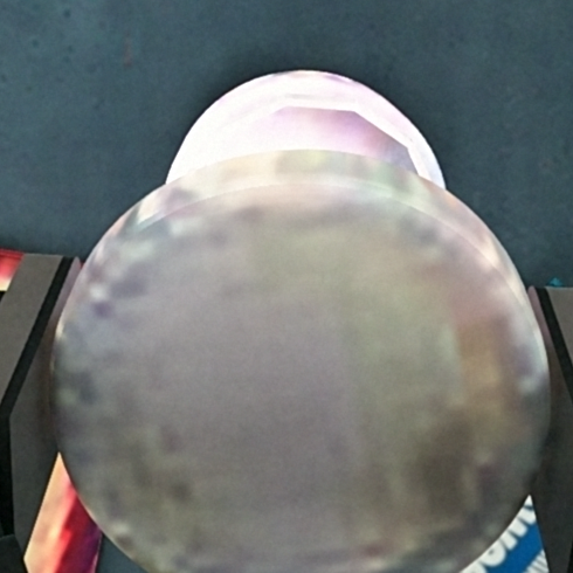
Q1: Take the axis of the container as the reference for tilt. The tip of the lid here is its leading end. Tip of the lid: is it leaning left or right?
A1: Right.

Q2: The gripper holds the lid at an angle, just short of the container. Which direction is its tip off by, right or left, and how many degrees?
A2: Right, 4 degrees

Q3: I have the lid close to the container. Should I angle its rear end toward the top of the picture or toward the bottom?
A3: Top

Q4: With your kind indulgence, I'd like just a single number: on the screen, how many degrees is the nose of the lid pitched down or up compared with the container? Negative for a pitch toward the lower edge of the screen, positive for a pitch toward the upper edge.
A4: +9°

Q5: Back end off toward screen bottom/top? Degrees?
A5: Toward screen bottom, 9°

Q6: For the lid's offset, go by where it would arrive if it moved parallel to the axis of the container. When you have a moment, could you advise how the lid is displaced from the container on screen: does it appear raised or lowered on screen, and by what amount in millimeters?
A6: Raised, 5.8 mm

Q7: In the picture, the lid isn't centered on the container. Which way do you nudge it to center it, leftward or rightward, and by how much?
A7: Rightward, 5.8 mm
